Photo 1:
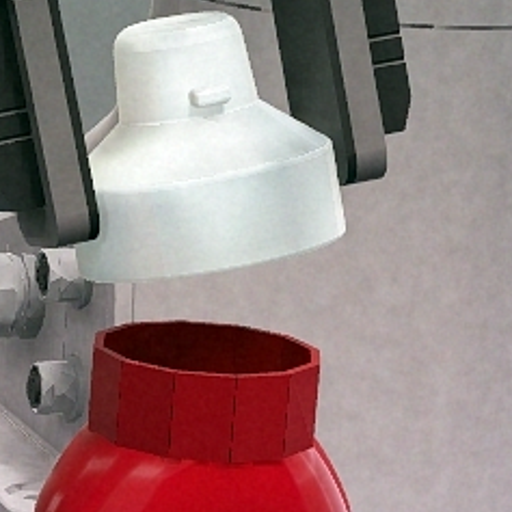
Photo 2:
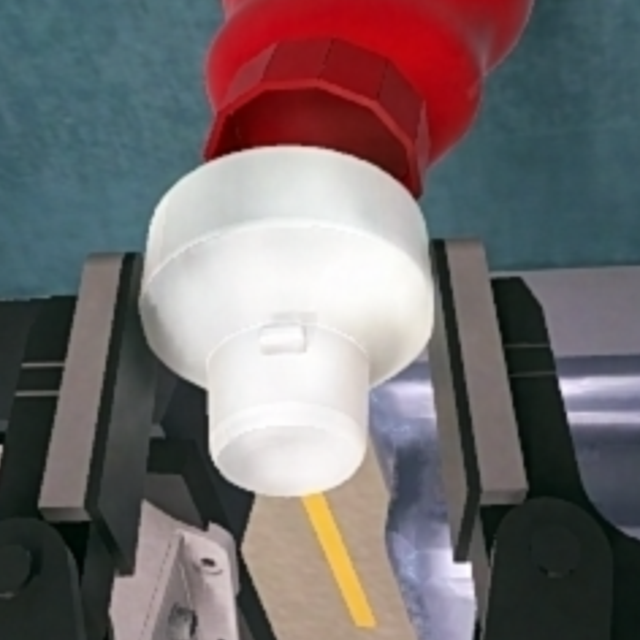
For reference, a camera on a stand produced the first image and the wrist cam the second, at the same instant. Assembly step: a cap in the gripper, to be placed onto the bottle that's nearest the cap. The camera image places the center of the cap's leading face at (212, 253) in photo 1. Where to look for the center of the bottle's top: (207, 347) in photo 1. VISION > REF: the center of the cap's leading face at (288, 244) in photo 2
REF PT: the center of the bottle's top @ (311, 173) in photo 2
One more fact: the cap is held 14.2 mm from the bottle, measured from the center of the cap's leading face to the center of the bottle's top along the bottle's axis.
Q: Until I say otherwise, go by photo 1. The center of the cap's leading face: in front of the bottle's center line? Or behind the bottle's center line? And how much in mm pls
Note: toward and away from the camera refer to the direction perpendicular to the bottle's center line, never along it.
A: behind, 3.0 mm
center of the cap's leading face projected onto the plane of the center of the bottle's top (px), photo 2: (307, 187)
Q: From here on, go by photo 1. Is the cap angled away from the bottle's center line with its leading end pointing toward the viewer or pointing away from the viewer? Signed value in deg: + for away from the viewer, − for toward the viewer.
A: -3
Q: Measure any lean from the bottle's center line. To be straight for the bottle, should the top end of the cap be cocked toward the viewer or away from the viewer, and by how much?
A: Toward the viewer, 3°
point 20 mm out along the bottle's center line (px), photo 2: (284, 256)
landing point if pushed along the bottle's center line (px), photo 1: (205, 343)
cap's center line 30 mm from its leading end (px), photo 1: (180, 61)
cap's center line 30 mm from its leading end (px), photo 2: (288, 422)
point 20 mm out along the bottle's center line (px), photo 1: (217, 220)
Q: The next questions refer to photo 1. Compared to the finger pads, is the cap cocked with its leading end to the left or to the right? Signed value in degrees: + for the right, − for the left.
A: 0
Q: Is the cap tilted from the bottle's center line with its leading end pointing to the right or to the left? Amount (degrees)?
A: right, 14°
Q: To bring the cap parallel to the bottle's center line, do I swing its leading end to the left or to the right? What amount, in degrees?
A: left, 14°
